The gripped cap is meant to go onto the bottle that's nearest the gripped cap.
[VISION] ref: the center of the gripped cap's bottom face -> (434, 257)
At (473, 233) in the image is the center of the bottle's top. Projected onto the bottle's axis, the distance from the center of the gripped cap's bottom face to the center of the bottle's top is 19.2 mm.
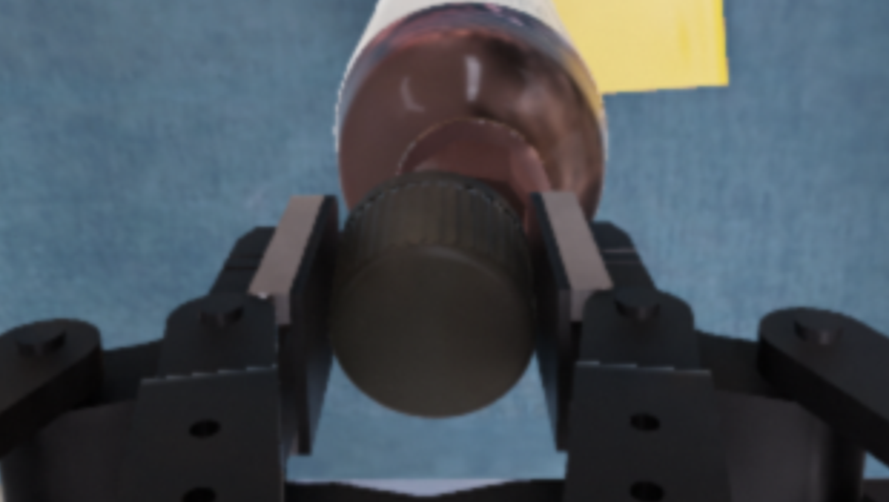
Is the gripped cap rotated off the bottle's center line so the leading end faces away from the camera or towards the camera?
towards
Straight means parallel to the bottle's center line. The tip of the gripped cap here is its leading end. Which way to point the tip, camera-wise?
Away from the camera.
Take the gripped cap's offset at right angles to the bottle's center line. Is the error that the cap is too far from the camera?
No
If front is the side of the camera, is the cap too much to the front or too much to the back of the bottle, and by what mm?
Too much to the front, 3.9 mm.
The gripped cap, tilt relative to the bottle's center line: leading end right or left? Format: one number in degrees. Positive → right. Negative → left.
0
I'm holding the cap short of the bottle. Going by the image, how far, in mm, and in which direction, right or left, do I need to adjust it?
6.4 mm, right
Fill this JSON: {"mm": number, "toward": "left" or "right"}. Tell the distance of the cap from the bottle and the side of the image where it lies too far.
{"mm": 6.4, "toward": "left"}
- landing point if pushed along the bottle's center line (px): (436, 212)
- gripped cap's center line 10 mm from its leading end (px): (433, 296)
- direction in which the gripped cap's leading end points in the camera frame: [0.01, -0.42, 0.91]
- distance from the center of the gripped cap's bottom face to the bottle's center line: 7.5 mm
